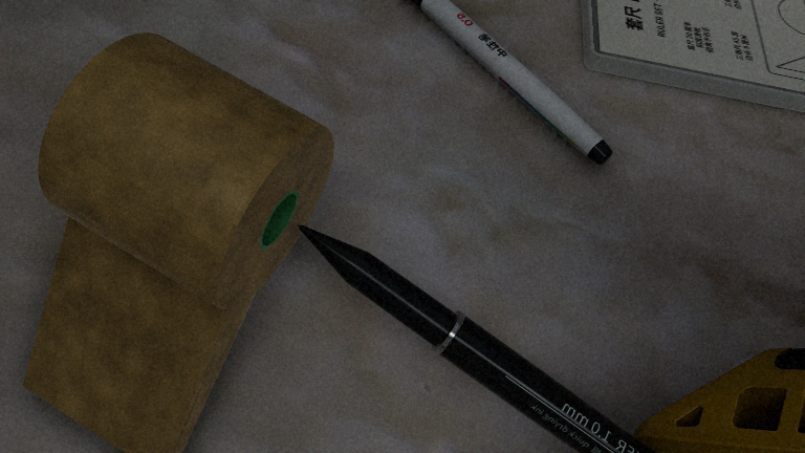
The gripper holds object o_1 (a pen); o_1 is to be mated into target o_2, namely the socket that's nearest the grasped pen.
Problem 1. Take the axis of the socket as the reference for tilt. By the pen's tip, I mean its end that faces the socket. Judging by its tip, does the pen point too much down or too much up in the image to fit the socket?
up
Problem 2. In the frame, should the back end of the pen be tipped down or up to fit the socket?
up
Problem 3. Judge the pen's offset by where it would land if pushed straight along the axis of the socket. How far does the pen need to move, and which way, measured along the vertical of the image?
1.0 mm toward the bottom
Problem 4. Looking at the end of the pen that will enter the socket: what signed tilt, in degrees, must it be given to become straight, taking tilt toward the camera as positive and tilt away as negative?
-10°
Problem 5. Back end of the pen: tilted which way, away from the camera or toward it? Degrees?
Away from the camera, 10°
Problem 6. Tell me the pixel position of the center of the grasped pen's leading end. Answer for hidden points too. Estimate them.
[298, 225]
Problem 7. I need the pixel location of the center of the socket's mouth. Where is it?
[279, 219]
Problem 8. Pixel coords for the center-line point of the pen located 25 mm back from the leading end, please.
[390, 291]
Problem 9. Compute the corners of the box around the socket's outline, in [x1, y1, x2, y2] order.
[262, 193, 296, 245]
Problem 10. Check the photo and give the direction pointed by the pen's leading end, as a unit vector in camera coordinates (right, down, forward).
[-0.81, -0.58, -0.04]
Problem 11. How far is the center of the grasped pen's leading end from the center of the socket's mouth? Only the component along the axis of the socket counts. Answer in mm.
4.6 mm
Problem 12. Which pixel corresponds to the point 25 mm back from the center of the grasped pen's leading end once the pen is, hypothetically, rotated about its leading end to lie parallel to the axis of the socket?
[395, 281]
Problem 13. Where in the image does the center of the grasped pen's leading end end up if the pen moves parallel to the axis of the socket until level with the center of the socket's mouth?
[280, 215]
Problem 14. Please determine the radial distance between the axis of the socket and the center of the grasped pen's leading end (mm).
1.6
